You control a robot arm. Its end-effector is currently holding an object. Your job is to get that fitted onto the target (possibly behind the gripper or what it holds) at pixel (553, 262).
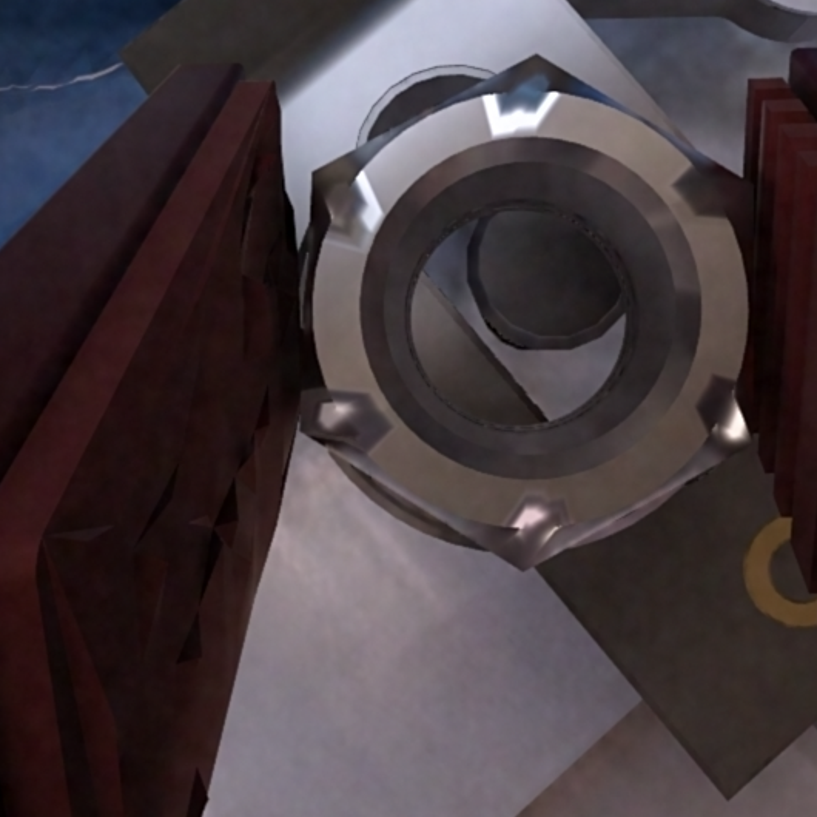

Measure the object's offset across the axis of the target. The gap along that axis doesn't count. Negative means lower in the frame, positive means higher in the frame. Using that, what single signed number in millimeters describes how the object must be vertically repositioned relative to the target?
+5 mm
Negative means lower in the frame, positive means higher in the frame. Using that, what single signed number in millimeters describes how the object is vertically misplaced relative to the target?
-5 mm
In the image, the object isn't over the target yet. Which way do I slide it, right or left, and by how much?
Right, 3 mm
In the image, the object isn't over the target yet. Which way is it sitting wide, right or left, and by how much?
Left, 3 mm
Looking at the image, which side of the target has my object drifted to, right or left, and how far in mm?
Left, 3 mm
